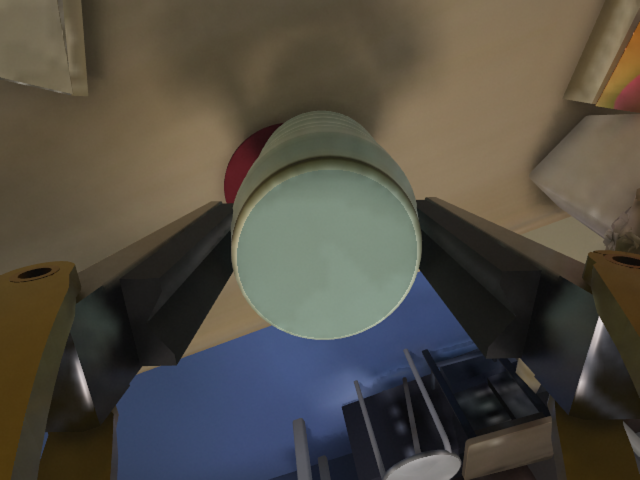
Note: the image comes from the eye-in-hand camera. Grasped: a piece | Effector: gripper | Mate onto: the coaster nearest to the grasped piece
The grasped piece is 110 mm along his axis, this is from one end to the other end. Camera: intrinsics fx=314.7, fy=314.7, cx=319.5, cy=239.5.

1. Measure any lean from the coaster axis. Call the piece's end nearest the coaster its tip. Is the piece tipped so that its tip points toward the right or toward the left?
Its tip points toward the right.
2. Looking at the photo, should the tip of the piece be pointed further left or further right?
It should be pointed further left.
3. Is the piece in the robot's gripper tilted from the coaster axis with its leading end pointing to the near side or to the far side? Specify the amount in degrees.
Far side, 10°
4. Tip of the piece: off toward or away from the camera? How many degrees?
Away, 10°
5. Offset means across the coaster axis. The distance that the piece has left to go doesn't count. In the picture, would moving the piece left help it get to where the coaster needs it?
Yes
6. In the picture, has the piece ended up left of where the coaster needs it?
No
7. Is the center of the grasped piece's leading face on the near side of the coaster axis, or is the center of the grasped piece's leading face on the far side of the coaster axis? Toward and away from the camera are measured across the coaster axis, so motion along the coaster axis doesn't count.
Near side
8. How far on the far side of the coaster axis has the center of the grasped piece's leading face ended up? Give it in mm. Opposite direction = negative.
-7
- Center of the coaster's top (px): (294, 193)
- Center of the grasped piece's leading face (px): (320, 181)
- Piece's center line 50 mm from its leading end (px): (323, 204)
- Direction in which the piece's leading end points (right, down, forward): [-0.03, -0.39, 0.92]
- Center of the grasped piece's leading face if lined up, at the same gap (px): (297, 201)
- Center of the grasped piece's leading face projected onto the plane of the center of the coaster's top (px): (316, 174)
